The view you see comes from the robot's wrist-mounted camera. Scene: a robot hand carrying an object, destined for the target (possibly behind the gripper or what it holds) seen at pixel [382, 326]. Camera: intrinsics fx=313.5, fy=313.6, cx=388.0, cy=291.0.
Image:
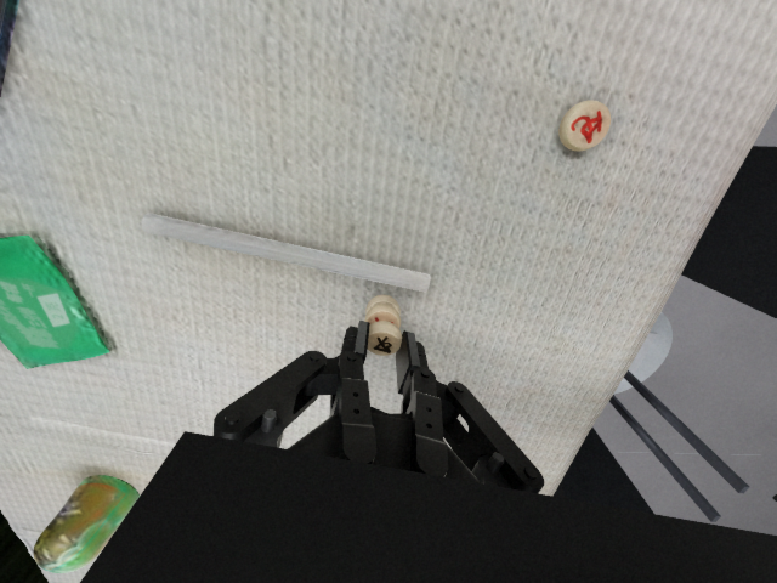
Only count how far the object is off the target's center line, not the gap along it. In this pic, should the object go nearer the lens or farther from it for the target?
Nearer
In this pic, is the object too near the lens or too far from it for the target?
Too far
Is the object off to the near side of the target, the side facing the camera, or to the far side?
far
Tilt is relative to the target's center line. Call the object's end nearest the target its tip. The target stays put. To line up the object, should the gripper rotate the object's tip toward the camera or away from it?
Rotate the tip 13° away from the camera.
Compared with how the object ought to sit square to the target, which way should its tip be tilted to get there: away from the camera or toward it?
Away from the camera
